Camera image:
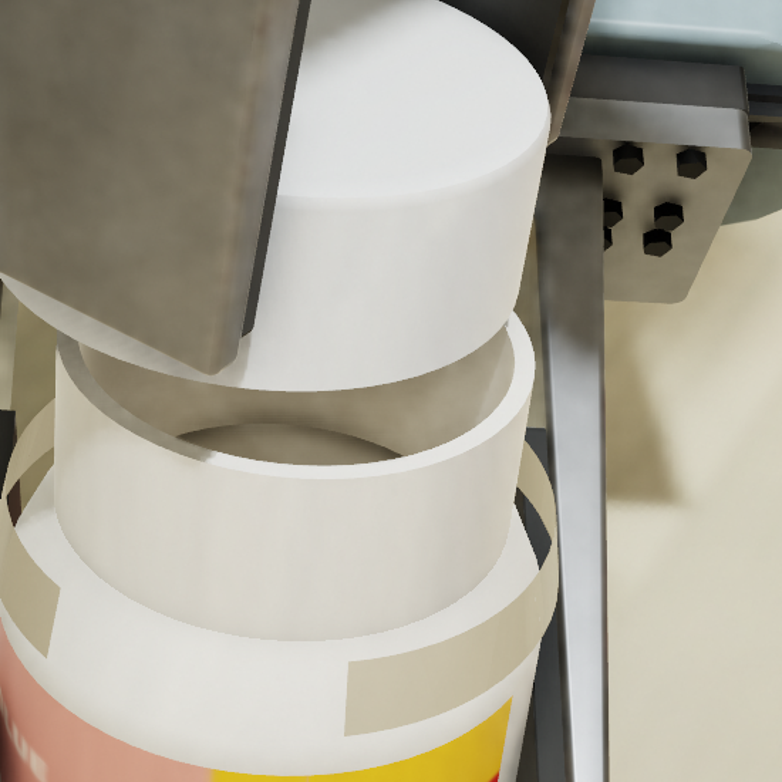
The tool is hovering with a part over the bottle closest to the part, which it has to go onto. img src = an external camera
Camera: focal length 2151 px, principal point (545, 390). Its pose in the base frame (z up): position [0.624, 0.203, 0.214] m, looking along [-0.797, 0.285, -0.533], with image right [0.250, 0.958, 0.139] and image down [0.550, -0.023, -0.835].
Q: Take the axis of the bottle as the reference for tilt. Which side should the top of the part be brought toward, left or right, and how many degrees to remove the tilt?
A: Left, 2°
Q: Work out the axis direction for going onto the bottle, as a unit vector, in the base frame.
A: [0.00, 0.00, -1.00]
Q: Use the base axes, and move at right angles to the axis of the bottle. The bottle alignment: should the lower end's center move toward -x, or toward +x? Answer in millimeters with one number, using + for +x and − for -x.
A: 8.3
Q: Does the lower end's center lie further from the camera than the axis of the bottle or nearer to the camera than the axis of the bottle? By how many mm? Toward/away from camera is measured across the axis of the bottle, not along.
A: 7.5 mm further
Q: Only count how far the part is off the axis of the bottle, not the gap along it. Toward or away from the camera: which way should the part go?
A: Toward the camera
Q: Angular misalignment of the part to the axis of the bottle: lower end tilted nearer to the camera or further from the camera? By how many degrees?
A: 0°
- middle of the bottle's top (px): (300, 336)
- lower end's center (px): (258, 243)
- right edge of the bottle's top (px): (537, 357)
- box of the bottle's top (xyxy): [57, 221, 534, 473]
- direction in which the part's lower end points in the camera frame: [-0.17, 0.83, 0.53]
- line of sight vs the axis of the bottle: 58°
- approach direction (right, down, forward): [-0.14, 0.83, 0.53]
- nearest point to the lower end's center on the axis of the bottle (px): (305, 285)
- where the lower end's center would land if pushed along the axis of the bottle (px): (254, 293)
